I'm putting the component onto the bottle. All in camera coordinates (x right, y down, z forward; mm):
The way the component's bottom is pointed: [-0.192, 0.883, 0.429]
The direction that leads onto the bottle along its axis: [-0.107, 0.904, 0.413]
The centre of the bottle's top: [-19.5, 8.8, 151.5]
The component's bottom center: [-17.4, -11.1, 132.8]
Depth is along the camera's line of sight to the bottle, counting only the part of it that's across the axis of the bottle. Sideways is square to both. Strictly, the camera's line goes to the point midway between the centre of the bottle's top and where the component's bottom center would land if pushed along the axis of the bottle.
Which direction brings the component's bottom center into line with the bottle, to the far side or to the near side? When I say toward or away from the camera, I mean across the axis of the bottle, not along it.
far side
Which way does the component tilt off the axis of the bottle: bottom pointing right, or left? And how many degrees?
5° left
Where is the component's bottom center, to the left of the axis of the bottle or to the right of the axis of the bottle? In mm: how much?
1 mm left
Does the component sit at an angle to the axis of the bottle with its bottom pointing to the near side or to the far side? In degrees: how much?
2° to the far side
